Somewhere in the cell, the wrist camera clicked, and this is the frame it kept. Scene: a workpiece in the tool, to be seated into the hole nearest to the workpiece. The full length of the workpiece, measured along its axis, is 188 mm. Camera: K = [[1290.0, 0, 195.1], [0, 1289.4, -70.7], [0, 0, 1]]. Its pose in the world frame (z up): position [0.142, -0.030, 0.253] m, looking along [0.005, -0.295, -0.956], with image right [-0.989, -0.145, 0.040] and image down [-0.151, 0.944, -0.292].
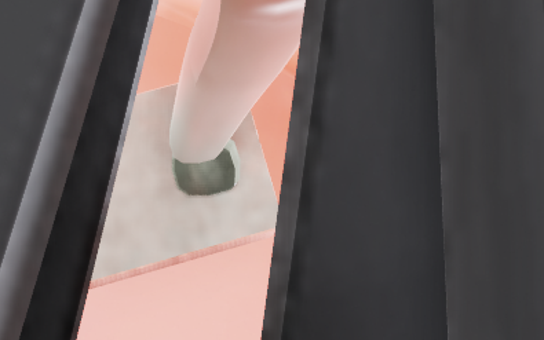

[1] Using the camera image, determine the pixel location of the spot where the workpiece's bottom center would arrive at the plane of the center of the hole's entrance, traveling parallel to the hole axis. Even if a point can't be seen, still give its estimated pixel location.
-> (194, 144)
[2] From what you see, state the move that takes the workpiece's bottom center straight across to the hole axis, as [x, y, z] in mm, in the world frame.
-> [-2.2, 2.8, 0.0]
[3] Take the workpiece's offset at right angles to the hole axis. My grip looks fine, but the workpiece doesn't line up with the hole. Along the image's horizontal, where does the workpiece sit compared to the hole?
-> To the left of it.
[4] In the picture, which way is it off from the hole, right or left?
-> left
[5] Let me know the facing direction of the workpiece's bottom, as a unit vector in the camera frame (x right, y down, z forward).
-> [-0.07, 0.36, 0.93]
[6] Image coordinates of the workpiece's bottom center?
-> (195, 140)
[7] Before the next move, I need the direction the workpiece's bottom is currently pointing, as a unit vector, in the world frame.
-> [0.02, 0.07, -1.00]
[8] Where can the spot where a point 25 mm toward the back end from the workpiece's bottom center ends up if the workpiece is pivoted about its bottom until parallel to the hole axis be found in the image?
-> (203, 114)
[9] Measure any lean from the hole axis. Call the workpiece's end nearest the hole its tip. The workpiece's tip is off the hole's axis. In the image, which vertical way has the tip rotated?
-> Down
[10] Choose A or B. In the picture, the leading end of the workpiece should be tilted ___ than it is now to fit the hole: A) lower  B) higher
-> B
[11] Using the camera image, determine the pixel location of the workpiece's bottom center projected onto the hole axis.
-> (207, 160)
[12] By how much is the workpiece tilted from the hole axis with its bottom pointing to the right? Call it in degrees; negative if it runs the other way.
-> -1
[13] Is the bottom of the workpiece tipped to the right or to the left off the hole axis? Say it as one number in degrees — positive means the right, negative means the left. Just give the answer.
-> -1
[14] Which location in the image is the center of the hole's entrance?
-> (205, 164)
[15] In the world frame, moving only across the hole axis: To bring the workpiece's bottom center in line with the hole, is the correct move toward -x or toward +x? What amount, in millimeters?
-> 2 mm -x
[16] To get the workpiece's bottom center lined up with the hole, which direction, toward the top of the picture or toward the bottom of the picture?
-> Down
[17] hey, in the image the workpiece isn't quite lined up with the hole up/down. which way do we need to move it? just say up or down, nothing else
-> down
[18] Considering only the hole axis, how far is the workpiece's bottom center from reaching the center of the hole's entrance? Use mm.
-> Unclear when looking along the axis: probably 0 to 16 mm. A side view would settle it.
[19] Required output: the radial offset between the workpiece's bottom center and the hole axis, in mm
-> 4
